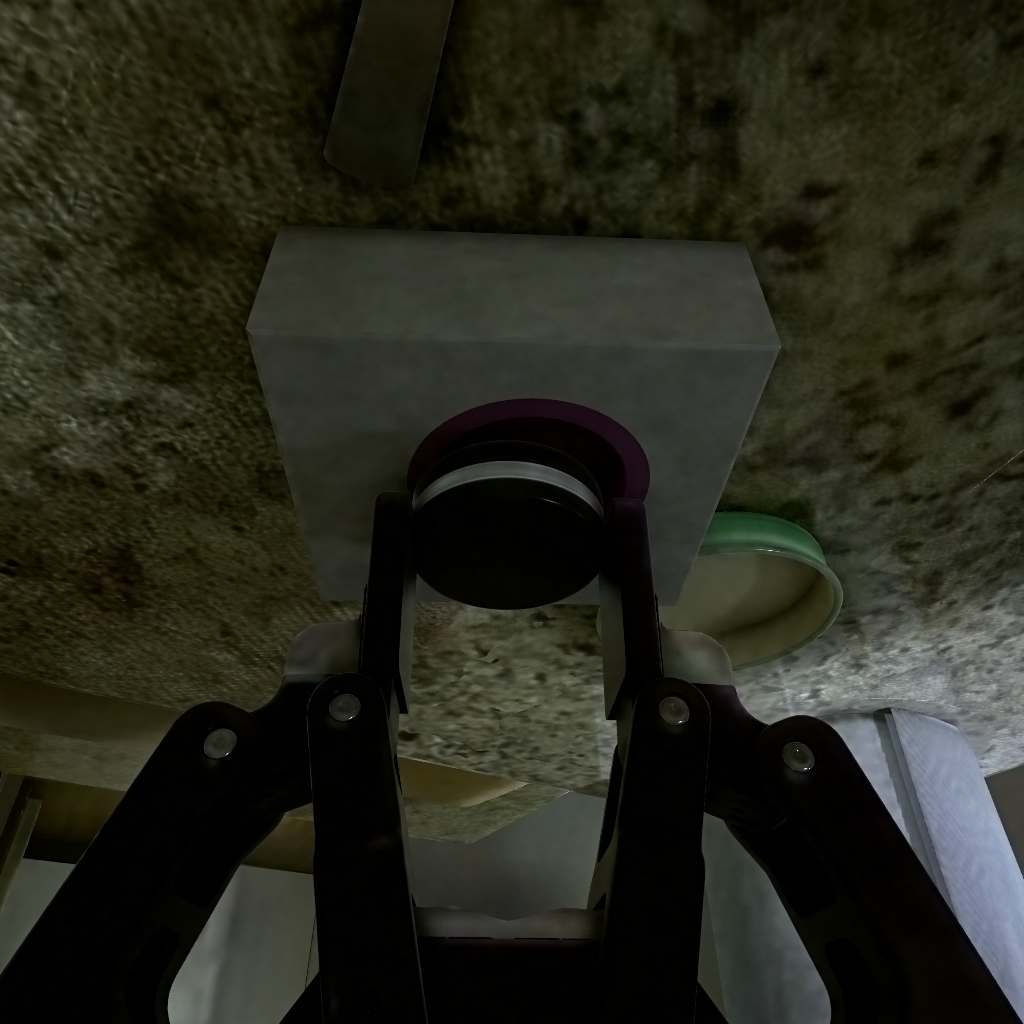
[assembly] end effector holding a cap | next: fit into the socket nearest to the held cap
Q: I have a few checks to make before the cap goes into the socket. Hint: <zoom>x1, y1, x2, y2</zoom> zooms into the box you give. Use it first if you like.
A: <zoom>270, 250, 640, 620</zoom>
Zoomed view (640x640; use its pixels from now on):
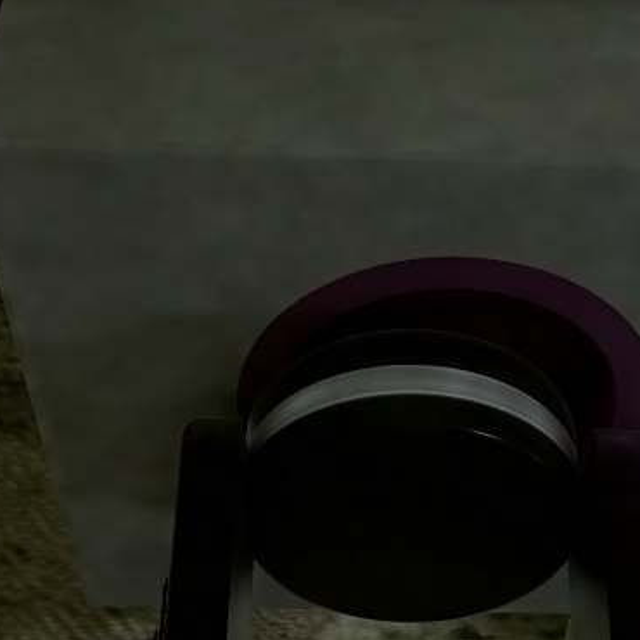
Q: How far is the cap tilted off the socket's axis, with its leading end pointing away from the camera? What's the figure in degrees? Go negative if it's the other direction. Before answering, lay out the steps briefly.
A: If it were straight, the cap would be seen about 51° from end-on
It's seen about 50° from end-on
Its back end leans 51 - 50 = 1° closer to the camera, so its leading end points farther from the camera
=> 1
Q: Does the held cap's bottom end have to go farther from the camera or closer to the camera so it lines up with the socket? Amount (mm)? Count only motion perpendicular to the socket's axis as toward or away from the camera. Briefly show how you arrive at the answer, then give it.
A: Leading end at [411, 441], socket at [447, 411]
Gap along the axis ≈ 2.4 mm
Pushed straight in, it lands at [411, 426]
Its miss has a component of 13.8 px farther from the camera
Scale that way ≈ 5.27 px/mm
Offset = 13.8 / 5.27 = 2.6 mm
=> 2.6 mm closer
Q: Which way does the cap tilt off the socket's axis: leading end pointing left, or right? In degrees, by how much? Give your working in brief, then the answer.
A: Leading end at [411, 441]
10 mm back along its center line: [410, 506]
If it were straight, that would be at [411, 506]
The difference has a component of 0.9 px left
At about 8.49 px/mm, that's 0.9 / 8.49 = 0.1 mm
Its back end leans asin(0.1 / 10) = 1° that way, so its leading end points right
=> 1° right
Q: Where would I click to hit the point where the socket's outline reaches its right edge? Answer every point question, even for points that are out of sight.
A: [616, 408]
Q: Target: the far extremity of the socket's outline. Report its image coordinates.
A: [447, 512]
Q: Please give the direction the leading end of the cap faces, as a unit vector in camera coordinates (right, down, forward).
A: [0.00, -0.77, 0.64]
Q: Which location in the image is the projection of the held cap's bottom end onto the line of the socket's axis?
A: [447, 426]
